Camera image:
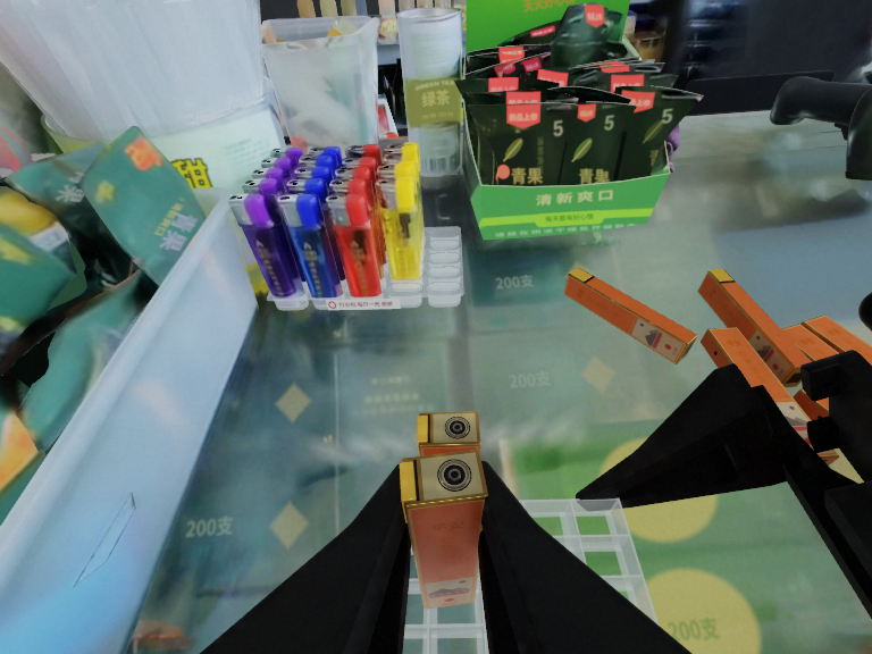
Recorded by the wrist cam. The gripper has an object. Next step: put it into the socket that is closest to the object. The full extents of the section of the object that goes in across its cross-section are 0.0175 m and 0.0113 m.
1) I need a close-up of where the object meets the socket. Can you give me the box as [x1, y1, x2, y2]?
[370, 500, 510, 640]
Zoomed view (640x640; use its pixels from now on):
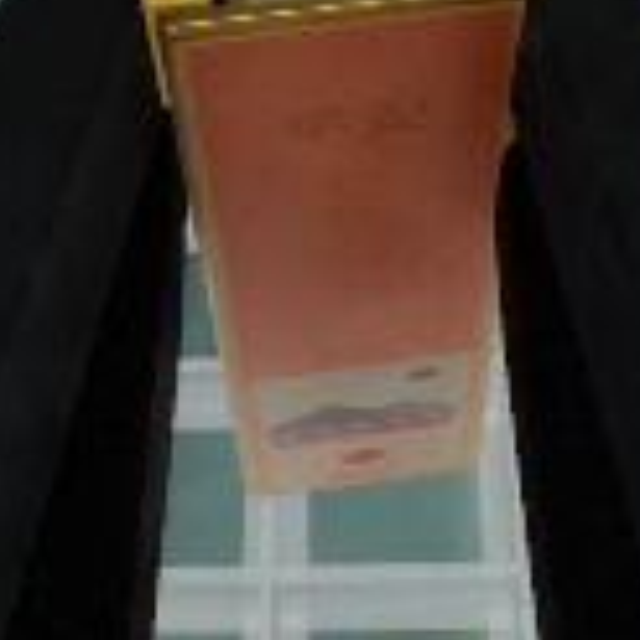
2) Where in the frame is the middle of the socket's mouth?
(392, 462)
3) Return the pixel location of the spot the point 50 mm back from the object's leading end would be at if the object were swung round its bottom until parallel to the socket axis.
(333, 167)
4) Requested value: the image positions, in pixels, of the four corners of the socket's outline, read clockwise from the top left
(273, 368), (505, 365), (519, 563), (271, 566)
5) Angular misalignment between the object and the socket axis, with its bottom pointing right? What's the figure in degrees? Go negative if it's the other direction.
-1
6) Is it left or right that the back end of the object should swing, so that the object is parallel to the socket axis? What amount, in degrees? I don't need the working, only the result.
Left, 1°
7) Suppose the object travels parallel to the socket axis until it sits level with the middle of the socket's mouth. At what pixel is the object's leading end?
(356, 423)
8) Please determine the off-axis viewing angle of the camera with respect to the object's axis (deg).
14°
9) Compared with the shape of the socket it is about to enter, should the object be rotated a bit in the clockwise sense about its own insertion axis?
Yes
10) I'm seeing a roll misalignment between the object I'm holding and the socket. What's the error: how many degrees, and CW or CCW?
7° CCW
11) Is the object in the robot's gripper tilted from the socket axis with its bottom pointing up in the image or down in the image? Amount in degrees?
Down, 1°
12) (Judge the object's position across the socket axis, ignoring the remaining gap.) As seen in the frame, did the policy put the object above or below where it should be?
Above
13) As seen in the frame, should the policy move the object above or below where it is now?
Below
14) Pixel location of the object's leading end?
(354, 399)
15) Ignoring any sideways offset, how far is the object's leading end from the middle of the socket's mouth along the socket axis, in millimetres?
Hard to tell from nearly end-on: probably 1 to 19 mm. A side view would settle it.
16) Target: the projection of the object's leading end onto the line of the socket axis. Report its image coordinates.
(391, 439)
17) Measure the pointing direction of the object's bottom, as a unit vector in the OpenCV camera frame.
[0.03, 0.72, 0.69]
